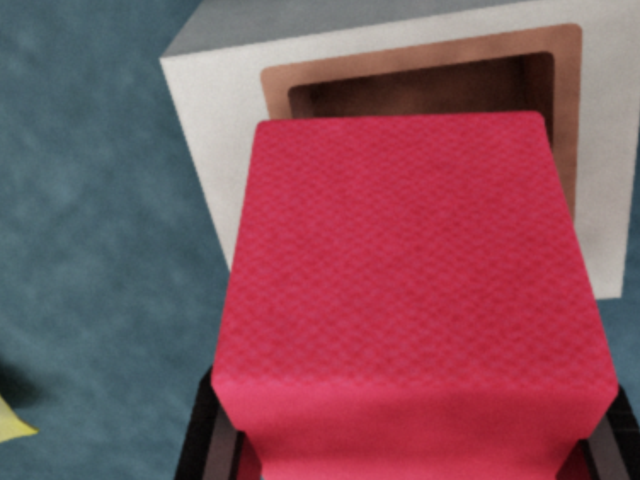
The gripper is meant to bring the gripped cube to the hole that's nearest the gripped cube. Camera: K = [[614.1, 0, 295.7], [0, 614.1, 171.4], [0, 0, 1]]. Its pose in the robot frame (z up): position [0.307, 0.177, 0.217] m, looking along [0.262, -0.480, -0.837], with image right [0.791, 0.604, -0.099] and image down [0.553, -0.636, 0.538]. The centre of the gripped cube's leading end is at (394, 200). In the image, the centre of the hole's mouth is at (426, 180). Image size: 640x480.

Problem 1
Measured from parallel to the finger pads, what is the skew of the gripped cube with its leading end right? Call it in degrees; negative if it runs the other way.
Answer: 0
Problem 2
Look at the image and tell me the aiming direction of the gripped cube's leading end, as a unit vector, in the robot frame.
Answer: [-0.18, 0.20, -0.96]
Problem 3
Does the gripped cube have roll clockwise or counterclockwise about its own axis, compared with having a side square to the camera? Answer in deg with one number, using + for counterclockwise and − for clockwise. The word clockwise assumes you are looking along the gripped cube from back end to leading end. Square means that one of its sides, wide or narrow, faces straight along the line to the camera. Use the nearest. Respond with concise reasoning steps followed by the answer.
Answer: Across its leading end, its midline runs from (275, 202) to (519, 198)
Square to the camera, that would run from (275, 205) to (519, 195)
So it's rolled about 2° clockwise
Answer: -2
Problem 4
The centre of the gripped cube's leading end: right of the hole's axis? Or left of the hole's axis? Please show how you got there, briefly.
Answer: Leading end at (394, 200), hole at (426, 180)
Gap along the axis ≈ 9.4 mm
Pushed straight in, it lands at (392, 182)
Its miss has a component of 33.6 px left
Scale that way ≈ 3.39 px/mm
Offset = 33.6 / 3.39 = 9.9 mm
Answer: left
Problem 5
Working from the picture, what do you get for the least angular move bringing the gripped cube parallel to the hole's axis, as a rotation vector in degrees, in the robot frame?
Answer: [-11, -11, 0]
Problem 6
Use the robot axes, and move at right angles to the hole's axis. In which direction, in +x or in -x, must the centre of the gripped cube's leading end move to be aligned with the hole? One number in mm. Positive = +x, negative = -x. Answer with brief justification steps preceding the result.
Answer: Move right ≈ 9.9 mm, along [0.67, 0.74, 0.00]
Move away from the camera ≈ 0.2 mm, along [0.74, -0.67, 0.00]
x: 9.9 × 0.67 + 0.2 × 0.74 = 6.8 mm
Answer: 6.8
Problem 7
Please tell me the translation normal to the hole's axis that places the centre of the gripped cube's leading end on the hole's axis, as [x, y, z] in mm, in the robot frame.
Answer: [6.8, 7.2, 0.0]
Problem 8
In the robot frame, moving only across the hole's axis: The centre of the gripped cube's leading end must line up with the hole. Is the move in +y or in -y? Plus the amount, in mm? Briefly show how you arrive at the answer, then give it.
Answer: Move right ≈ 9.9 mm, along [0.67, 0.74, 0.00]
Move away from the camera ≈ 0.2 mm, along [0.74, -0.67, 0.00]
y: 9.9 × 0.74 + 0.2 × -0.67 = 7.2 mm
Answer: 7.2 mm +y
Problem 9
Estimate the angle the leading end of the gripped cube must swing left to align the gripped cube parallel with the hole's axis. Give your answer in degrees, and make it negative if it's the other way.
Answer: 1
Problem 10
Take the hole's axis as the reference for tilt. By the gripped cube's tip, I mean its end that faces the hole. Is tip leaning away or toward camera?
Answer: toward
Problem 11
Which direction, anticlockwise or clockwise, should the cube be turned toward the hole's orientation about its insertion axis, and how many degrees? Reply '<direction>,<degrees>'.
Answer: anticlockwise,6
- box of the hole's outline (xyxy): [284, 48, 555, 279]
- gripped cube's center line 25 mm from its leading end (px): (397, 275)
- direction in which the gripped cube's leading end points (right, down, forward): [0.07, -0.75, 0.66]
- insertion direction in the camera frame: [0.10, -0.54, 0.84]
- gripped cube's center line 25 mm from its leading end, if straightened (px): (397, 257)
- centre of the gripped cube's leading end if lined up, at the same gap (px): (429, 198)
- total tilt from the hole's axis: 16°
